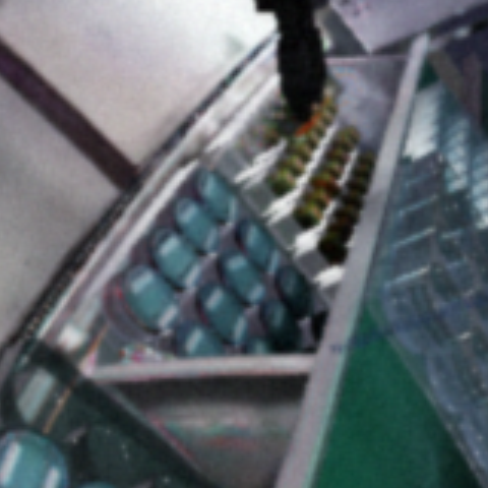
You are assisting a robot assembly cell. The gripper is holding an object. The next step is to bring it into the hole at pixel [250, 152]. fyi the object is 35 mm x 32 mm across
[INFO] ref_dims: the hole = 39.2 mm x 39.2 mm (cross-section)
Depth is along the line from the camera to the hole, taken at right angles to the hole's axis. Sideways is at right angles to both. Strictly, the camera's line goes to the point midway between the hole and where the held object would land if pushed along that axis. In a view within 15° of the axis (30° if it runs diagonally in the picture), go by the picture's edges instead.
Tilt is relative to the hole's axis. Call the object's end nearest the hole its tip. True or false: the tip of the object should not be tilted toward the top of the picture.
False
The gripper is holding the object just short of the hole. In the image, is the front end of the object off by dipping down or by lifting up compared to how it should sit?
down
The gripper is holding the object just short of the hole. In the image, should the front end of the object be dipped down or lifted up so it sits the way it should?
up
